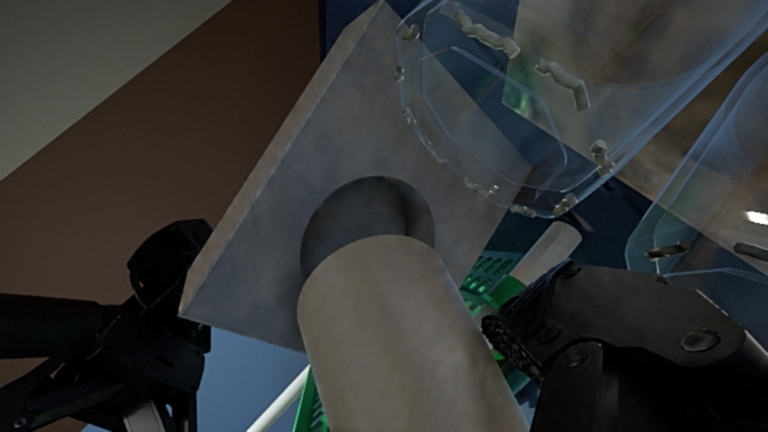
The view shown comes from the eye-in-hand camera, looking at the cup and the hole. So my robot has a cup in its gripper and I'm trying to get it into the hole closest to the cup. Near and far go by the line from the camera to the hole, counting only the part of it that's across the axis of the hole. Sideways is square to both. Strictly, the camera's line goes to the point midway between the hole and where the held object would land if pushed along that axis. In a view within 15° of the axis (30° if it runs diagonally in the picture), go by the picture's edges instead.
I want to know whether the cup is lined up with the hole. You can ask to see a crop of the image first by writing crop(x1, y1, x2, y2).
crop(210, 62, 580, 432)
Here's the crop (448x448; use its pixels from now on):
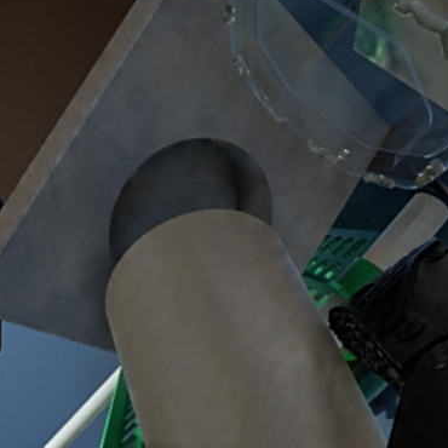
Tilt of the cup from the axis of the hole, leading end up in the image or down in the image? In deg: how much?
up, 14 degrees
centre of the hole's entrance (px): [198, 226]
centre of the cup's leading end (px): [202, 290]
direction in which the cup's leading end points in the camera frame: [-0.30, -0.43, 0.85]
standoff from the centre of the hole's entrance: 19.3 mm
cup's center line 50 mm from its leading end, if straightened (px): [277, 375]
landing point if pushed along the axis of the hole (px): [183, 269]
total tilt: 14 degrees
